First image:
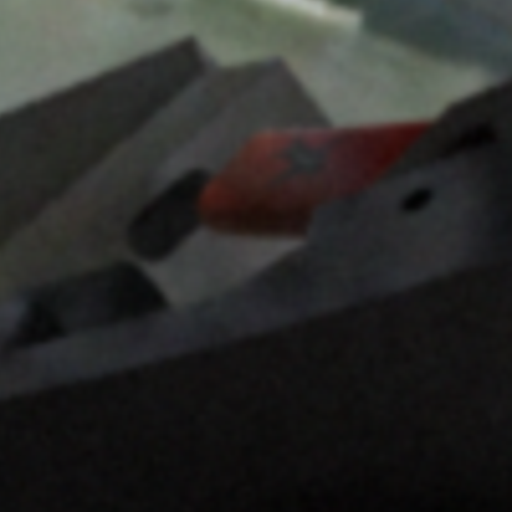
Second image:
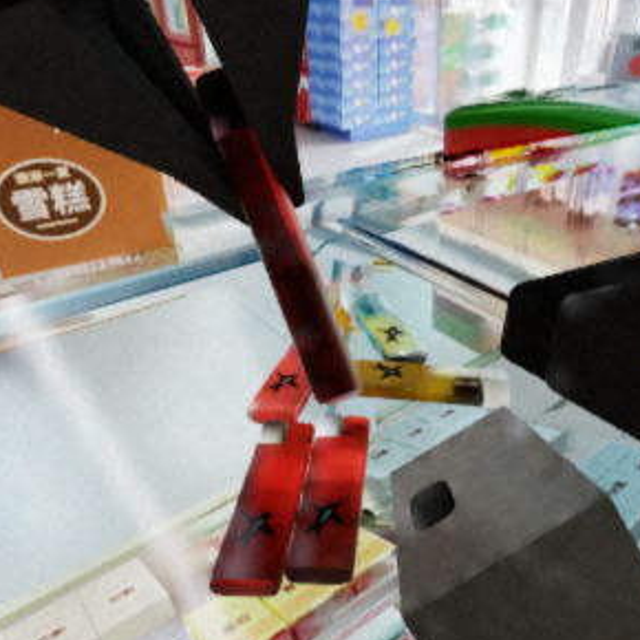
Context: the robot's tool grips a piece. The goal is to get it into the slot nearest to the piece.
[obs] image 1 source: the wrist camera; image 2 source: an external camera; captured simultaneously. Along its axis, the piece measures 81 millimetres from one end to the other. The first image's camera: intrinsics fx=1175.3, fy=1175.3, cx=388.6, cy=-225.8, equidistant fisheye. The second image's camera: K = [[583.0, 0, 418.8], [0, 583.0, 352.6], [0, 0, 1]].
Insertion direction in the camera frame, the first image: [-0.53, 0.29, 0.80]
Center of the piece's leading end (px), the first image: [237, 183]
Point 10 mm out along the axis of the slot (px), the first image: [193, 217]

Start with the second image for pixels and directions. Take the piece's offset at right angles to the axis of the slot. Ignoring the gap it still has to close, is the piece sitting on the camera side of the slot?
No
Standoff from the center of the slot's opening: 31.2 mm
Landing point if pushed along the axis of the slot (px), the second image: [409, 508]
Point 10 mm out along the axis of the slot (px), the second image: [409, 468]

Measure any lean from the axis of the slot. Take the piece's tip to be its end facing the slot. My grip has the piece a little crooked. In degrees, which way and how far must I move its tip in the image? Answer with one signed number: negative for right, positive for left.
-10°

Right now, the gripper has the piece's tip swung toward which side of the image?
Left
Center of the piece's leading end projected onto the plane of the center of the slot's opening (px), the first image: [174, 181]

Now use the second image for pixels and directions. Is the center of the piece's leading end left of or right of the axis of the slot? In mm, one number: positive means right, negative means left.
-4.9

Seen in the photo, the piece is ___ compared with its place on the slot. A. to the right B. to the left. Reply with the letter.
B
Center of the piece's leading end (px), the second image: [342, 399]

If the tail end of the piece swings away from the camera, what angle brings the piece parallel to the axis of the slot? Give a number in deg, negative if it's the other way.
-11

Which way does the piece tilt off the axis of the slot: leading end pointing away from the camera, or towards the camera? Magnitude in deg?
11° towards
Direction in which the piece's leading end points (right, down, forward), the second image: [0.37, 0.93, -0.08]
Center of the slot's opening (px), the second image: [431, 503]
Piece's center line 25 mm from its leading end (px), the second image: [305, 302]
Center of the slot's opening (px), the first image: [174, 215]
